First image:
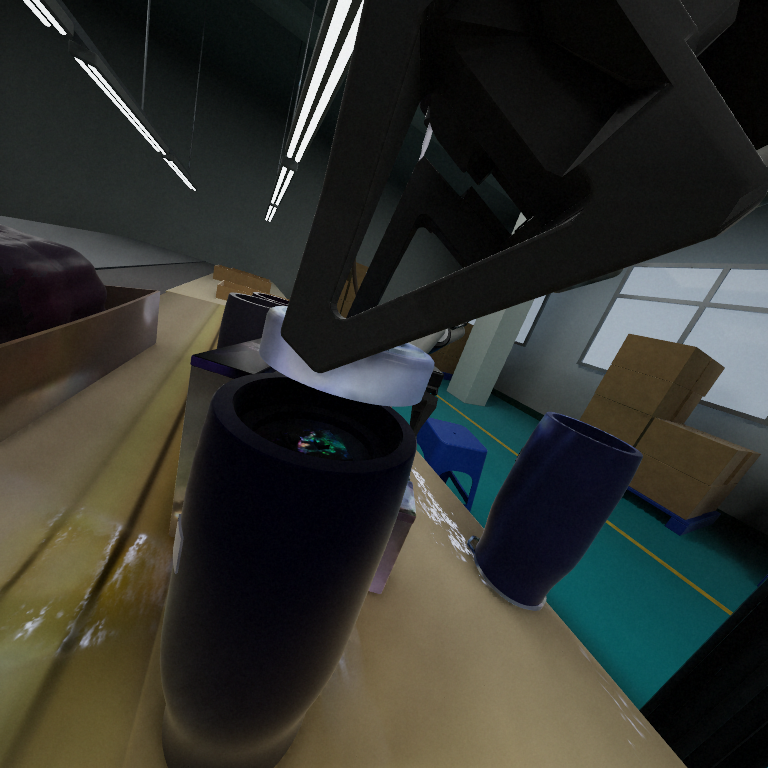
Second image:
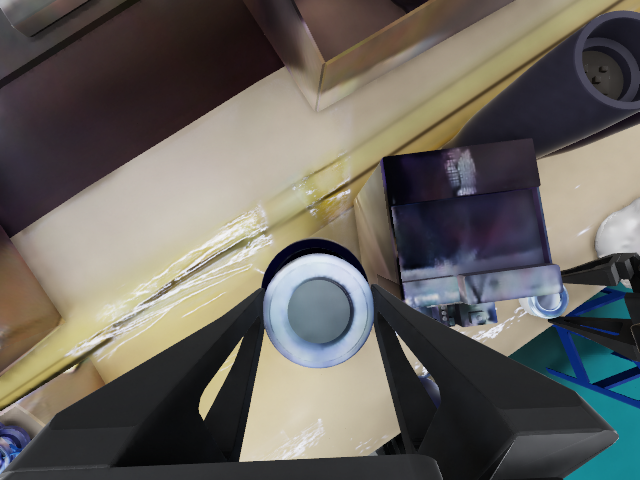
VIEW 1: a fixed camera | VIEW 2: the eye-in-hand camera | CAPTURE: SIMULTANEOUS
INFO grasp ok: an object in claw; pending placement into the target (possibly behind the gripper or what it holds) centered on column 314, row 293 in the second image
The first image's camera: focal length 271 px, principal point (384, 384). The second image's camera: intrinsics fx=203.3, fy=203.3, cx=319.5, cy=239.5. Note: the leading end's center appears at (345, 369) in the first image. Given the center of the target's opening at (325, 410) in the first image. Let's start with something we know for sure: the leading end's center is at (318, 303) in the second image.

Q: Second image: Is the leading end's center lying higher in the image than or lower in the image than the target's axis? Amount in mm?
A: Lower, 2 mm
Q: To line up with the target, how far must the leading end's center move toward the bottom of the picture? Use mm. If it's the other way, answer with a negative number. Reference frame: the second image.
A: -2
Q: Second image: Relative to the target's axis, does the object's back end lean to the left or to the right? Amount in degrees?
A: Right, 1°
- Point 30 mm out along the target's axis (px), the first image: (347, 334)
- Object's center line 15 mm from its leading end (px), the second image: (318, 311)
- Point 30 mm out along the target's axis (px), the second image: (313, 305)
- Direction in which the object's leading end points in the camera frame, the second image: [-0.02, 0.04, 1.00]
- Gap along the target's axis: 17 mm
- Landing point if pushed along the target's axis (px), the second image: (318, 297)
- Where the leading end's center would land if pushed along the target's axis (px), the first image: (333, 410)
